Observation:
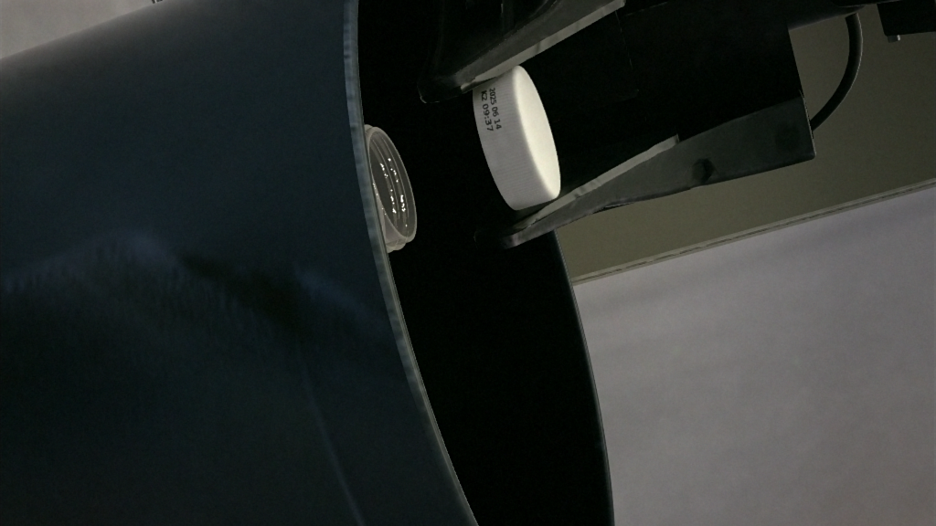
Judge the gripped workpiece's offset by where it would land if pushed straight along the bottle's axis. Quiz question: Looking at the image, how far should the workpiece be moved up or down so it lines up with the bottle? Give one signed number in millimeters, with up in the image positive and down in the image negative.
-2.1 mm
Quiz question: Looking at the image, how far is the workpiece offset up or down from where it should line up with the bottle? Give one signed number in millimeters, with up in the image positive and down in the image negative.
+2.1 mm
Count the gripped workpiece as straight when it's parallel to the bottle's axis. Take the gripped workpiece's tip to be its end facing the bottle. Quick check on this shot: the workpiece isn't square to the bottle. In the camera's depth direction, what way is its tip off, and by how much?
Away from the camera, 1.7°
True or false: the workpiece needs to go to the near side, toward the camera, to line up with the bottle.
True
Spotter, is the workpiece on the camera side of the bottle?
No
